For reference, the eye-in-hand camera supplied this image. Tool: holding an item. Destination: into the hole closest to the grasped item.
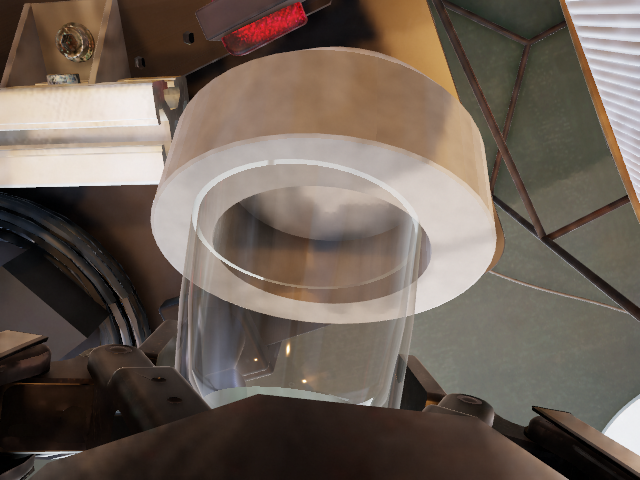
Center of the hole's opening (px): [321, 254]
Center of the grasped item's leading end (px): [306, 235]
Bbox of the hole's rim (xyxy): [212, 186, 431, 303]
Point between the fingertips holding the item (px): [287, 366]
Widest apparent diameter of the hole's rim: 219 px
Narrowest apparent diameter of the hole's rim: 116 px
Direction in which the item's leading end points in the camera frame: [0.08, -0.84, 0.54]
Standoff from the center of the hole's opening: 4 mm
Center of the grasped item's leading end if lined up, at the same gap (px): [320, 263]
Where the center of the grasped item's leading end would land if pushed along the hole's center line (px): [306, 226]

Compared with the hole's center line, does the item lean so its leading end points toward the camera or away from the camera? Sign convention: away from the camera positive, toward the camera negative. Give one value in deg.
0

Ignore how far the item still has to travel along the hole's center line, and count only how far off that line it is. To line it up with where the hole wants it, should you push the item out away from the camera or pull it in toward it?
Push out

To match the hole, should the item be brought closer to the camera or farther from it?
Farther
